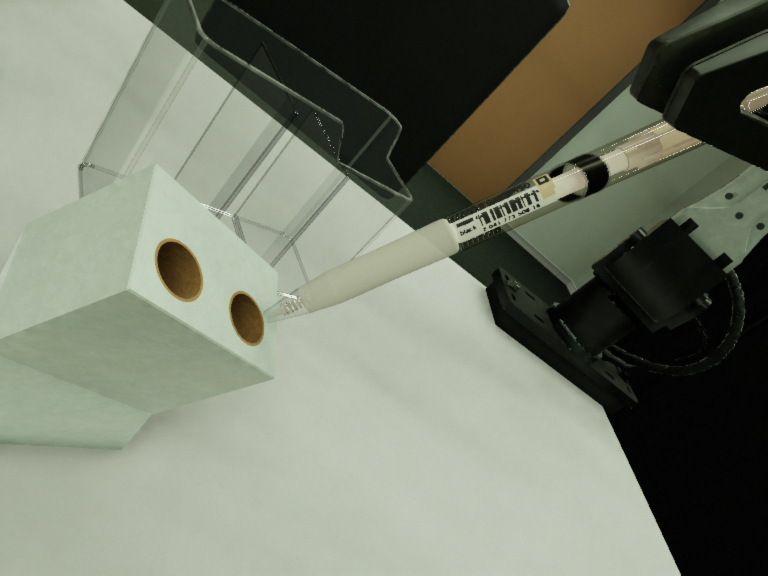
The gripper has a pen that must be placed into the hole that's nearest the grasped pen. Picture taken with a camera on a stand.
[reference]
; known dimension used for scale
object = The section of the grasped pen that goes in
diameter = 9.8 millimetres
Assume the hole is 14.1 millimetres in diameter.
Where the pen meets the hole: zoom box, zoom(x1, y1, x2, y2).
zoom(220, 240, 380, 400)
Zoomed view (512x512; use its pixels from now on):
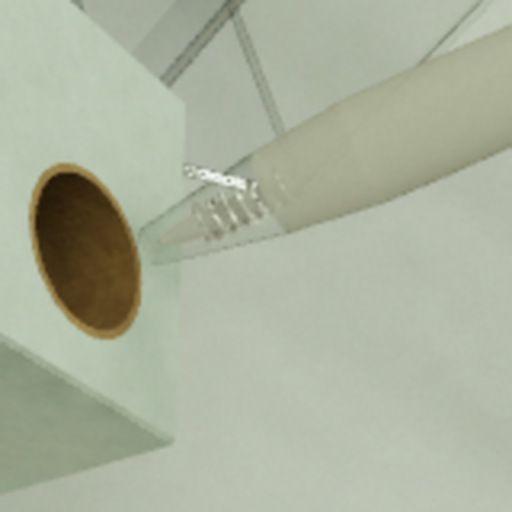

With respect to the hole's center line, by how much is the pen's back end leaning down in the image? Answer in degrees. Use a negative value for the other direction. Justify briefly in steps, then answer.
Leading end at [146, 248]
30 mm back along its center line: [458, 109]
If it were straight, that would be at [453, 145]
The difference has a component of 33.5 px up in the image
At about 11.85 px/mm, that's 33.5 / 11.85 = 2.8 mm
Its back end leans asin(2.8 / 30) = 5° that way, so its leading end points down in the image
=> -5

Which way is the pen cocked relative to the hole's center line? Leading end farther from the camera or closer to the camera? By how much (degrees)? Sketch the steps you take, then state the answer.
If it were straight, the pen would be seen about 60° from end-on
It's seen about 74° from end-on
Its back end leans 74 - 60 = 14° farther from the camera, so its leading end points closer to the camera
=> 14° closer

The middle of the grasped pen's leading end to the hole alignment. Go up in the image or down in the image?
Up

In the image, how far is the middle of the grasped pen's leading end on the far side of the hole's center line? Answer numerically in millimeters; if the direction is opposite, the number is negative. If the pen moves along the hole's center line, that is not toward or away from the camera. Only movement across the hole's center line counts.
4.4

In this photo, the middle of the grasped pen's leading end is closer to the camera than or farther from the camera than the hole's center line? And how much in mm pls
4.4 mm farther

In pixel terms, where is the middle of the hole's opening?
[88, 250]

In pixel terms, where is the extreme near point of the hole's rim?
[42, 265]

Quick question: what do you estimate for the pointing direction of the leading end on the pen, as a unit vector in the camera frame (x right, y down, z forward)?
[-0.91, 0.40, 0.06]

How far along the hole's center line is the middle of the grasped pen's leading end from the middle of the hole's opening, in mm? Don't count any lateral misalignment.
2.8 mm

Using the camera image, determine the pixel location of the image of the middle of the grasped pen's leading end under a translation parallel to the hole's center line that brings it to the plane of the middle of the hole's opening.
[119, 257]
